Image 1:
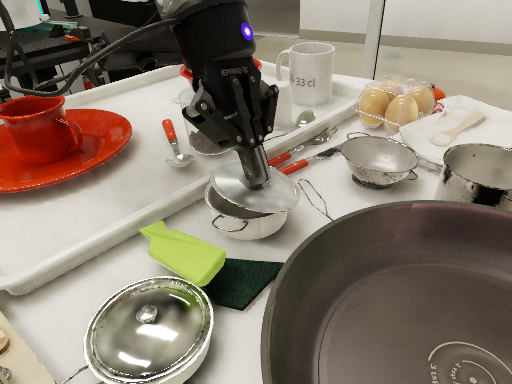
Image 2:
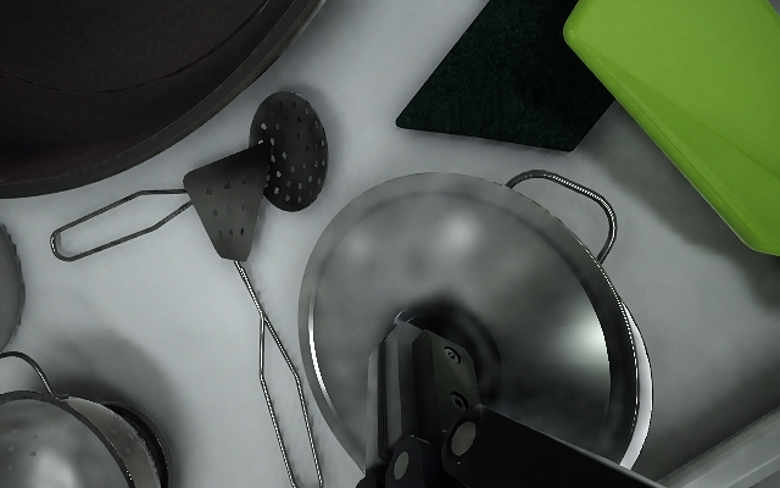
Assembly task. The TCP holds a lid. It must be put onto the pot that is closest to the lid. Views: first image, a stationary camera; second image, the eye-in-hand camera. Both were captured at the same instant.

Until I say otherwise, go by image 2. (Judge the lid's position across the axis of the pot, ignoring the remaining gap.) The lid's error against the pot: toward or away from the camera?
Toward
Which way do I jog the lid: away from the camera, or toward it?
away
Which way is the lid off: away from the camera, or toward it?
toward
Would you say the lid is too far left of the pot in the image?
Yes
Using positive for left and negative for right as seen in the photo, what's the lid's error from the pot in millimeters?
+12.3 mm
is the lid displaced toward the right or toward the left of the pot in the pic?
toward the left
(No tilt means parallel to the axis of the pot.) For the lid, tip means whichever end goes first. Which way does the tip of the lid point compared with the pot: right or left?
Right
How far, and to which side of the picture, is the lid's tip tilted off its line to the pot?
15° to the right
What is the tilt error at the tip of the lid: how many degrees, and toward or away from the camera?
8° toward the camera
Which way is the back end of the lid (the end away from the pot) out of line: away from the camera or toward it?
Away from the camera
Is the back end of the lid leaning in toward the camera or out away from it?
away
